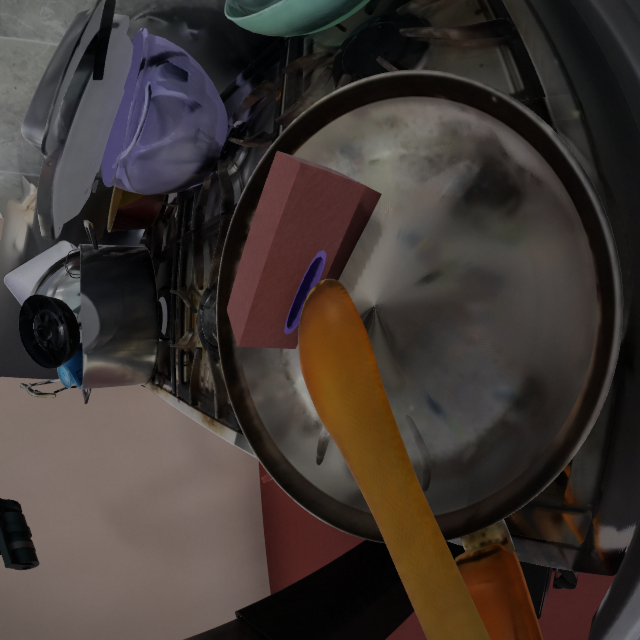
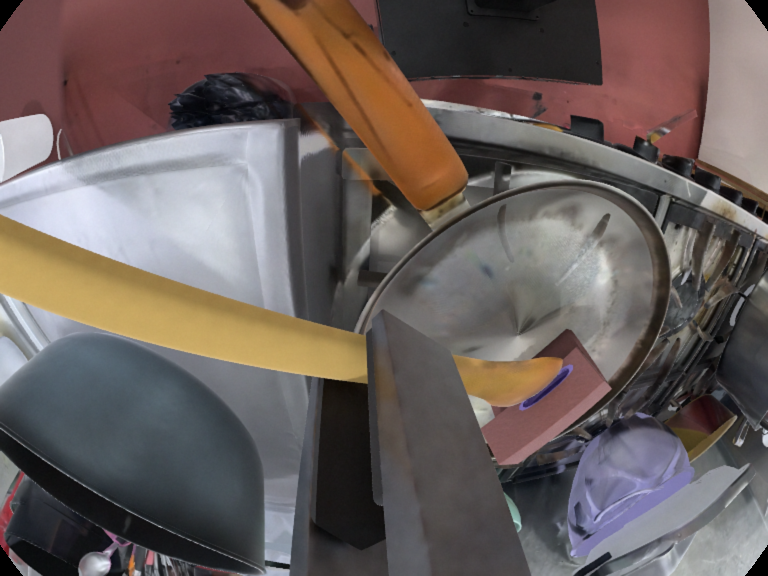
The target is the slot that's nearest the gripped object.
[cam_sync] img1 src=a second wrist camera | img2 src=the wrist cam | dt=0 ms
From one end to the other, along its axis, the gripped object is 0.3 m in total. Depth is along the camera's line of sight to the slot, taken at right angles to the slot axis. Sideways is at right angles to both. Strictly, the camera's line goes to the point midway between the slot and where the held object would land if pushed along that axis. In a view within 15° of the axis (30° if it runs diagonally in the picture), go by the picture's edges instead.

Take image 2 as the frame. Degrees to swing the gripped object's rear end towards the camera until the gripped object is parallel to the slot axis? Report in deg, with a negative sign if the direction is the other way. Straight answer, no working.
-8.1
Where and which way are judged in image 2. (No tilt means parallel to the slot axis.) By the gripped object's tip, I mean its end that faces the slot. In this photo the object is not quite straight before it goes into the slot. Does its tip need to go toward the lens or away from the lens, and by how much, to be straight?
Toward the lens, 8.1°
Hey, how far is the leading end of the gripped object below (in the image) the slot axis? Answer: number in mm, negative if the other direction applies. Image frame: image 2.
-1.8
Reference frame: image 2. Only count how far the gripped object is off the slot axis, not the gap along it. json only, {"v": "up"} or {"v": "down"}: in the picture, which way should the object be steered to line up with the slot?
{"v": "down"}
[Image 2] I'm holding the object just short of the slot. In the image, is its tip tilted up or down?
Up
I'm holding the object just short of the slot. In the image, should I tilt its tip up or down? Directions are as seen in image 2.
Down
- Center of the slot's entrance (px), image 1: (304, 294)
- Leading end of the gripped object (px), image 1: (307, 301)
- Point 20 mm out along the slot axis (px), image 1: (320, 318)
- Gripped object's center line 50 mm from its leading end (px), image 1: (337, 369)
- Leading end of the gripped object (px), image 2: (545, 384)
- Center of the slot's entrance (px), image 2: (545, 388)
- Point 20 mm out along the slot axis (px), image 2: (535, 383)
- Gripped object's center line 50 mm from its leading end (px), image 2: (522, 382)
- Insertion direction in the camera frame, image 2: [0.72, 0.41, 0.55]
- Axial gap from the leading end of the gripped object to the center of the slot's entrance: 3.2 mm
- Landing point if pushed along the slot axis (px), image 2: (546, 385)
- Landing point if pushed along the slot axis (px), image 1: (305, 297)
